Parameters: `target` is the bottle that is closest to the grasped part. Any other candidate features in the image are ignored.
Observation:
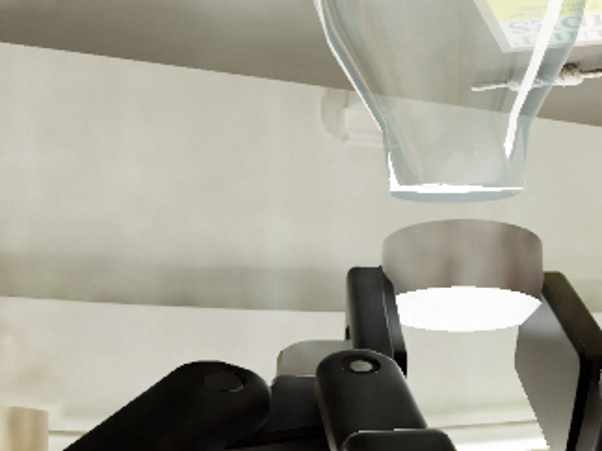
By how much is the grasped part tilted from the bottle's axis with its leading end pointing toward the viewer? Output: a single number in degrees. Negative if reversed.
-13
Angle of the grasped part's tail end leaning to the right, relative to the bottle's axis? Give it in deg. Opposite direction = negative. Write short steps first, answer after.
Leading end at (462, 247)
10 mm back along its center line: (461, 300)
If it were straight, that would be at (462, 302)
The difference has a component of 0.9 px to the left
At about 5.52 px/mm, that's 0.9 / 5.52 = 0.2 mm
Its tail end leans asin(0.2 / 10) = 1° that way, so its leading end points to the right
Final answer: -1
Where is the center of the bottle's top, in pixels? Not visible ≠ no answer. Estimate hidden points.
(457, 192)
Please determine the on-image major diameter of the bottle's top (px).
136 px
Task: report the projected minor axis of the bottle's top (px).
24 px
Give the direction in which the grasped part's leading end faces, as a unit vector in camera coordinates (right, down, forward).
[0.06, -0.89, 0.46]
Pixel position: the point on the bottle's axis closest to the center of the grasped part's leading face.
(458, 247)
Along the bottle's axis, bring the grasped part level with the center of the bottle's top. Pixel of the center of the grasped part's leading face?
(460, 193)
